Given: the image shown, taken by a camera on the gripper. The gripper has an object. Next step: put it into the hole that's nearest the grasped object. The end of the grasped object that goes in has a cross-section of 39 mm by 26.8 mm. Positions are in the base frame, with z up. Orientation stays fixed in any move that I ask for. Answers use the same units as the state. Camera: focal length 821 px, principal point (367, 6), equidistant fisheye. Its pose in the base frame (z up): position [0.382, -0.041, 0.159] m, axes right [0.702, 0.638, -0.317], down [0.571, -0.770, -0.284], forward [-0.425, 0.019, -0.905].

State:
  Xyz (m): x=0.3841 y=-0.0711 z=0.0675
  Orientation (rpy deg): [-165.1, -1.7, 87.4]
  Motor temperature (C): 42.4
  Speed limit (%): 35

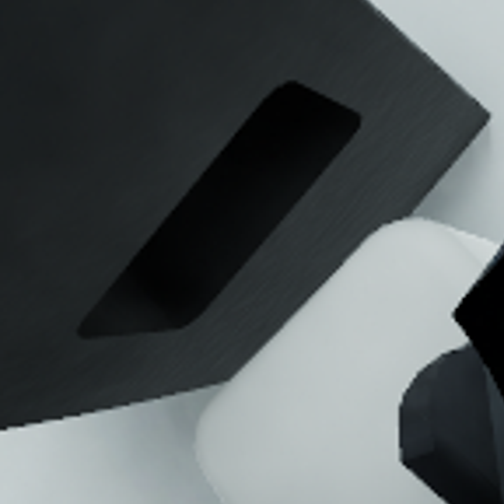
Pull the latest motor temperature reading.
42.4 C

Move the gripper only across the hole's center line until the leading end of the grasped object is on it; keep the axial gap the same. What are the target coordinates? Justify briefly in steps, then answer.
Now at x=0.3841 y=-0.0711 z=0.0675
Move by x=0.0000 y=-0.0004 z=0.0009
x: 0.3841 + 0.0000 = 0.3841
y: -0.0711 - 0.0004 = -0.0715
z: 0.0675 + 0.0009 = 0.0684
=> x=0.3841 y=-0.0715 z=0.0684

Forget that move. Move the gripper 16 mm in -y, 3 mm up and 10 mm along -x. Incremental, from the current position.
x=-0.0100 y=-0.0160 z=0.0030
